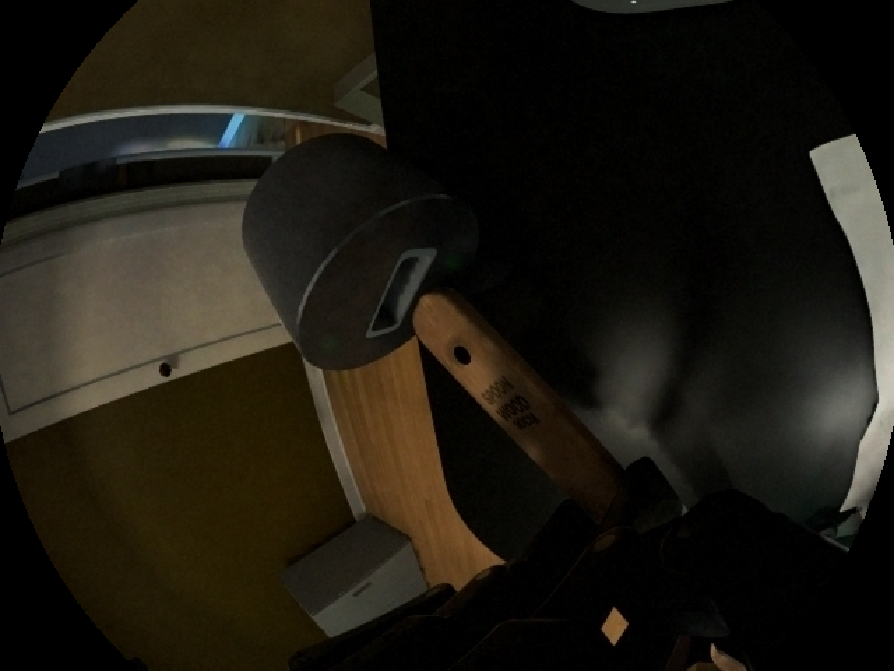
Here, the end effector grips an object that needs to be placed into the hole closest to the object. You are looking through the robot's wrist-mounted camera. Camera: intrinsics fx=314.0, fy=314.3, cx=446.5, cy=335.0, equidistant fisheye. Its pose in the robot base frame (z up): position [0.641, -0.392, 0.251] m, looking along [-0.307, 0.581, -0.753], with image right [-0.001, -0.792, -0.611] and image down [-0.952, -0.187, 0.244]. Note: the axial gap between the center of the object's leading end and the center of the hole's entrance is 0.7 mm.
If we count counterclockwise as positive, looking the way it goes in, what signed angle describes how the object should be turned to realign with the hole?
-11.5°
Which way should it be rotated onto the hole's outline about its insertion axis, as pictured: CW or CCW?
CW
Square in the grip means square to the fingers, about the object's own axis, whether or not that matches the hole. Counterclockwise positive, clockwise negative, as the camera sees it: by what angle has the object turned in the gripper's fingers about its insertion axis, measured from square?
13.2°
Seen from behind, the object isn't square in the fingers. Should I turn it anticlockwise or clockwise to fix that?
clockwise
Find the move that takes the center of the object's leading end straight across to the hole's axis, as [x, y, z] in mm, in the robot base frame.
[3.3, -2.3, 11.3]
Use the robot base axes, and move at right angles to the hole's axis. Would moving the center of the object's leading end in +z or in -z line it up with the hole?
+z
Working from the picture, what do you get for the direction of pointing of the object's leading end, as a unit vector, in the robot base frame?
[0.62, 0.78, 0.07]
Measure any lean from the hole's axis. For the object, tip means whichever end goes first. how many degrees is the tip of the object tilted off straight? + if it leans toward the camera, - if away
+5.7°
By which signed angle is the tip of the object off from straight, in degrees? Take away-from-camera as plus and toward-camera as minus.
-5.7°
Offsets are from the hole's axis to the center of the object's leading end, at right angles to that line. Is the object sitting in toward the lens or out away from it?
out
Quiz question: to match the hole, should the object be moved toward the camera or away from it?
Toward it
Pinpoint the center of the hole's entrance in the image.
[399, 295]
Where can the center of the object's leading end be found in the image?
[422, 301]
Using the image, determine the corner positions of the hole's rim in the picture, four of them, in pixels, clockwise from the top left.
[402, 257], [433, 255], [397, 324], [368, 333]
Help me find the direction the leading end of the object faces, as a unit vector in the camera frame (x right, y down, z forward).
[-0.66, -0.72, 0.21]
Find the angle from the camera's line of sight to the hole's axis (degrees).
60.8°
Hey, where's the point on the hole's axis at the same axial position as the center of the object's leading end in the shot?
[401, 297]
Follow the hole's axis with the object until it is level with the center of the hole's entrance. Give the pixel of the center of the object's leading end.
[421, 299]
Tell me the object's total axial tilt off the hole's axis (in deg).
5.8°
